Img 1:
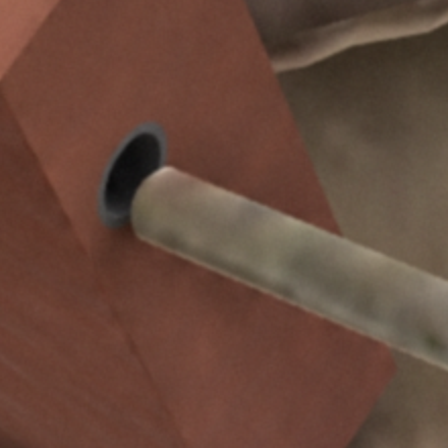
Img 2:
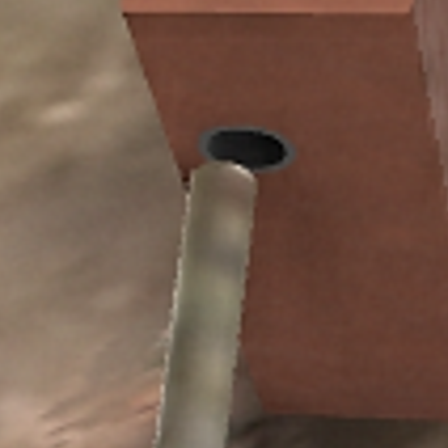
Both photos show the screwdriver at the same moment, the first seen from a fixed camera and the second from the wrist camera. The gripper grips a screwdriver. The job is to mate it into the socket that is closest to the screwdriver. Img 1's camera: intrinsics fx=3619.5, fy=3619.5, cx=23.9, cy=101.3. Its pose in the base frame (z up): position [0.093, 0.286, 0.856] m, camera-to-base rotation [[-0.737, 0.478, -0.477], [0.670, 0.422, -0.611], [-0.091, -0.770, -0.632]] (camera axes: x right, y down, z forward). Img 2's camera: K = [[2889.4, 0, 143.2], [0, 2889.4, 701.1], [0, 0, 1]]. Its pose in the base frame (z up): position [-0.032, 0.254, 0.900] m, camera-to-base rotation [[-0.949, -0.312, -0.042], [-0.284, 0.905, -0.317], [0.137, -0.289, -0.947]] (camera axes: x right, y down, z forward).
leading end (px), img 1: (148, 199)
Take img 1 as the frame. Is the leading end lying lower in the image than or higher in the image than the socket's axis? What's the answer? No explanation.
lower
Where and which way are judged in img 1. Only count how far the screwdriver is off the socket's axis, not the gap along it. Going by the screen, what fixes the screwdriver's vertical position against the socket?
Bring it higher
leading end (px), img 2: (224, 173)
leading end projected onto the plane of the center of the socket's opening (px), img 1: (120, 187)
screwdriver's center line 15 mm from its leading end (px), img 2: (200, 334)
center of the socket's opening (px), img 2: (246, 149)
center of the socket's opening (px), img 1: (132, 175)
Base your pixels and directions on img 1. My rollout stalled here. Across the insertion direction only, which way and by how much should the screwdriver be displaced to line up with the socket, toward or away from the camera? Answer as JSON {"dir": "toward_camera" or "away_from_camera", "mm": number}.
{"dir": "away_from_camera", "mm": 1}
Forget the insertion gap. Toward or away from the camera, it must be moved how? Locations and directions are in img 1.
Away from the camera
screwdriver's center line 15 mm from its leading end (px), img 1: (317, 275)
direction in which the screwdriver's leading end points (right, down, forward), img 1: [-0.77, -0.34, 0.55]
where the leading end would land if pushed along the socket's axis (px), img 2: (228, 146)
